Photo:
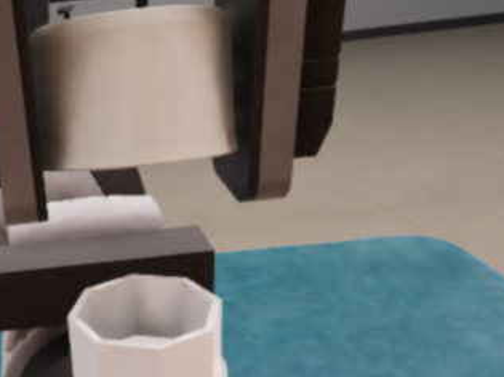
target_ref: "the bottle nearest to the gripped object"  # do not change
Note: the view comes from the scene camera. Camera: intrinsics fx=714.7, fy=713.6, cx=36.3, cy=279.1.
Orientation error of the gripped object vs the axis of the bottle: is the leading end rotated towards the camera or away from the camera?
Towards
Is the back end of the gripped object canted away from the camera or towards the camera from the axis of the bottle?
Away
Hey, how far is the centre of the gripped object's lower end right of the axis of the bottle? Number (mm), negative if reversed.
-1
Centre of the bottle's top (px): (144, 307)
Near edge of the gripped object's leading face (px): (134, 167)
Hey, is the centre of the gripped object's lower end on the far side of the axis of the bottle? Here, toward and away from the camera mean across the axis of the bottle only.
Yes
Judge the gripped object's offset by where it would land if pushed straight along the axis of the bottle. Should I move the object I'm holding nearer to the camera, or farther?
I should move it nearer.
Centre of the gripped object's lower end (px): (134, 158)
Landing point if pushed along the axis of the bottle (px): (140, 294)
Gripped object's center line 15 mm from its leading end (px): (128, 63)
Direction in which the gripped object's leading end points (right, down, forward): [0.10, 0.97, 0.23]
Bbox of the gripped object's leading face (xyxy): [35, 147, 238, 171]
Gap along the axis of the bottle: 25 mm
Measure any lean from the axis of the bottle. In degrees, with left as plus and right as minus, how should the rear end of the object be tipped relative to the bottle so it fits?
-2°
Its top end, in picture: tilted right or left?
left
